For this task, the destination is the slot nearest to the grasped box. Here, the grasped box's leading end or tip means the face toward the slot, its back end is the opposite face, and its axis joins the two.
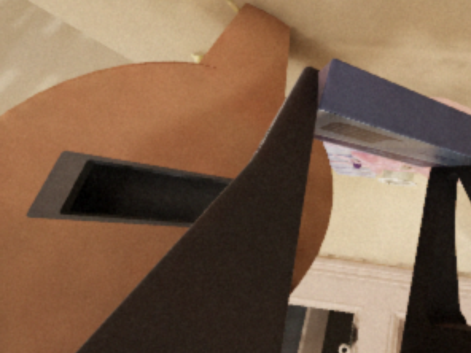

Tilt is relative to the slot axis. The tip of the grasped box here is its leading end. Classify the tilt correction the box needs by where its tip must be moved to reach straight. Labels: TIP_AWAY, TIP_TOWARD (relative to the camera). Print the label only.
TIP_TOWARD

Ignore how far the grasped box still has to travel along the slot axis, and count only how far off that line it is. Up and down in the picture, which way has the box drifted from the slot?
Up

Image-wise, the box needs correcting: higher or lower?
Lower

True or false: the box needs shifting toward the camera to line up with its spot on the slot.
True

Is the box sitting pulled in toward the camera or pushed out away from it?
Pushed out away from the camera, 45.5 mm.
